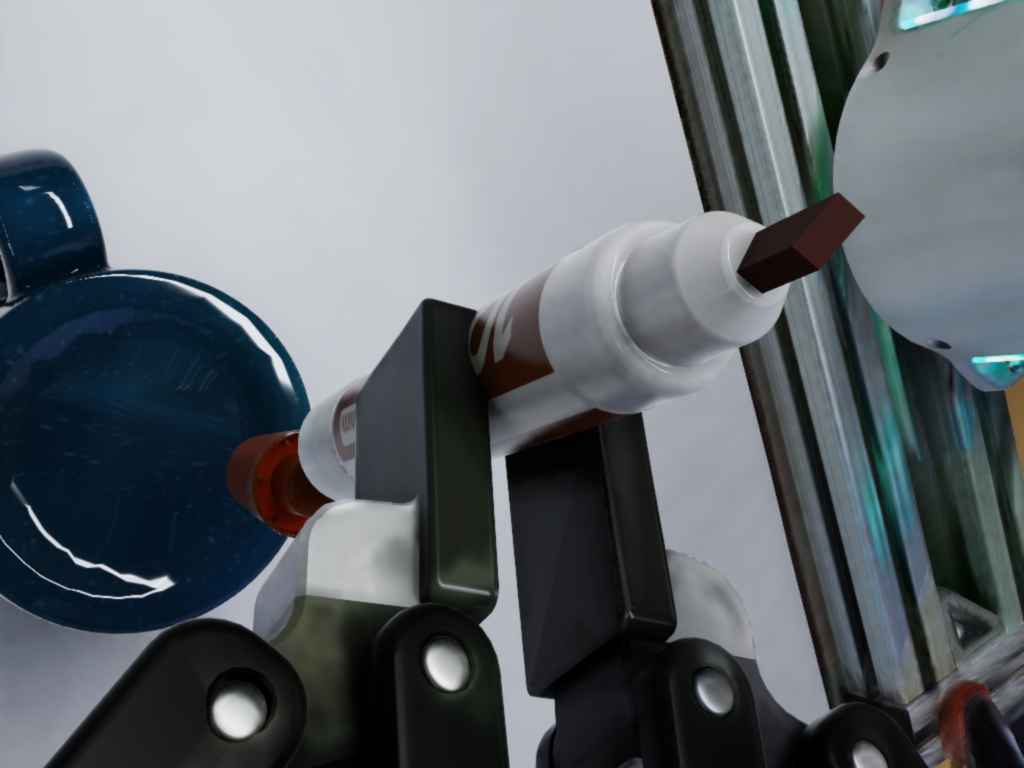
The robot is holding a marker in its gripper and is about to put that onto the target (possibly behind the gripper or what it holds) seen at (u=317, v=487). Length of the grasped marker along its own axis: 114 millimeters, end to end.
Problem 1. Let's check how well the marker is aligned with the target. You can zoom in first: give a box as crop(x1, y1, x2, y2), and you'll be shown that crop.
crop(210, 330, 440, 560)
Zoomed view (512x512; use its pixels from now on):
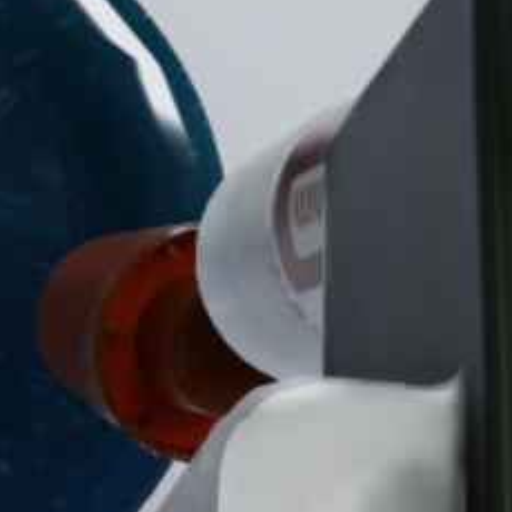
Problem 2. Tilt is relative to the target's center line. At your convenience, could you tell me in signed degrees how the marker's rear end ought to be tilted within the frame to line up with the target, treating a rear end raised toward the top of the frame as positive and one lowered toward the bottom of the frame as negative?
-11.1°
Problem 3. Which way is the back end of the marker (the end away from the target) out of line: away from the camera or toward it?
Toward it
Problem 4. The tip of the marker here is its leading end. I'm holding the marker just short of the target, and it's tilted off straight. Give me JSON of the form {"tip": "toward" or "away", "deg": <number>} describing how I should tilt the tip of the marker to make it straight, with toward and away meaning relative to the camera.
{"tip": "toward", "deg": 6.4}
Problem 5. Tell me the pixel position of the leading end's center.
(315, 263)
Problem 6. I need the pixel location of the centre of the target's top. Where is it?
(239, 350)
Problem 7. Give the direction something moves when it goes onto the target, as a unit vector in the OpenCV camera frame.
[-0.51, -0.02, 0.86]
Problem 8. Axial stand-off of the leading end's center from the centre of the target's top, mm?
10.8 mm
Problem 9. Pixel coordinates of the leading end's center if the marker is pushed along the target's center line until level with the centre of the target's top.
(259, 254)
